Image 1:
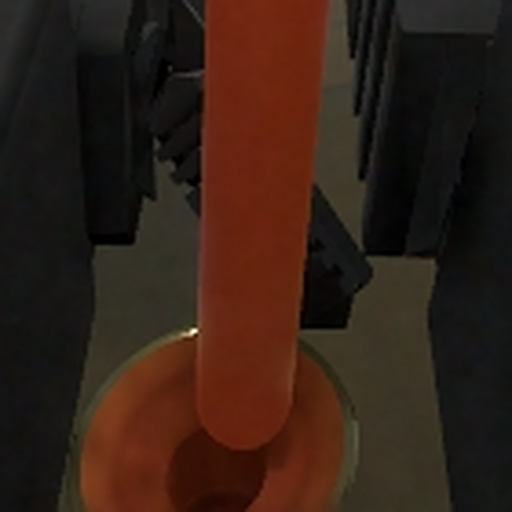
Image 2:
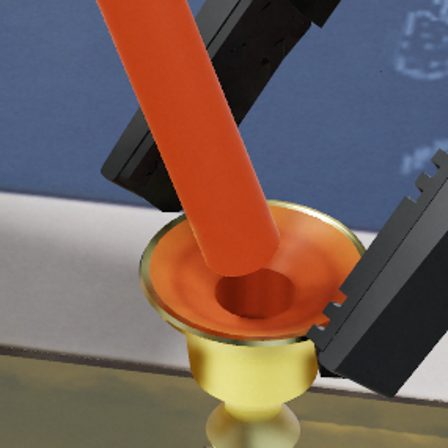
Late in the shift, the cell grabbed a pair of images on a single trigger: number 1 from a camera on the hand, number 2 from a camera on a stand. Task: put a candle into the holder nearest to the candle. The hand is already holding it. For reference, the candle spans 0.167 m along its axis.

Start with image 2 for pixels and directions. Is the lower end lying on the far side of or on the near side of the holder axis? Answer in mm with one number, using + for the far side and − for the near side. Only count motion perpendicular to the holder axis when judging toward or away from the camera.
-3.5
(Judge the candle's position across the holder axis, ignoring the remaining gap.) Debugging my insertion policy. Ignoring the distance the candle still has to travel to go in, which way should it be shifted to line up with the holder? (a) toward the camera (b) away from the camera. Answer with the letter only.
b
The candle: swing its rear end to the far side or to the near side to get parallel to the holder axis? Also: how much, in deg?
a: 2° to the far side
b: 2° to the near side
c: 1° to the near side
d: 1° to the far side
b
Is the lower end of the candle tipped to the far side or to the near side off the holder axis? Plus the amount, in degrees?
near side, 2°
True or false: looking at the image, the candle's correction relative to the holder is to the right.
True
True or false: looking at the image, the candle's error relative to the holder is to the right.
False
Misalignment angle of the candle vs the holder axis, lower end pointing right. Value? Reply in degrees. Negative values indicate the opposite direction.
+19
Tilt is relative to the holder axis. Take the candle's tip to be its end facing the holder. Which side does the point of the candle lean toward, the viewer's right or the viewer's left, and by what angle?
The viewer's right, 19°
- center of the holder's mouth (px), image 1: (214, 434)
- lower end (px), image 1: (243, 397)
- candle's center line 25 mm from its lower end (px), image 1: (252, 265)
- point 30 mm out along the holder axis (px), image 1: (202, 206)
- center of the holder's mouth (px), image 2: (256, 266)
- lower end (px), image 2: (245, 254)
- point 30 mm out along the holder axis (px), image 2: (259, 99)
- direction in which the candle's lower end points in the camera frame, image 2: [0.36, 0.79, 0.49]
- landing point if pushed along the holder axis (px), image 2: (244, 280)
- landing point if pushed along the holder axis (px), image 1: (245, 434)
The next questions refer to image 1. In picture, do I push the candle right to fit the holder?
No
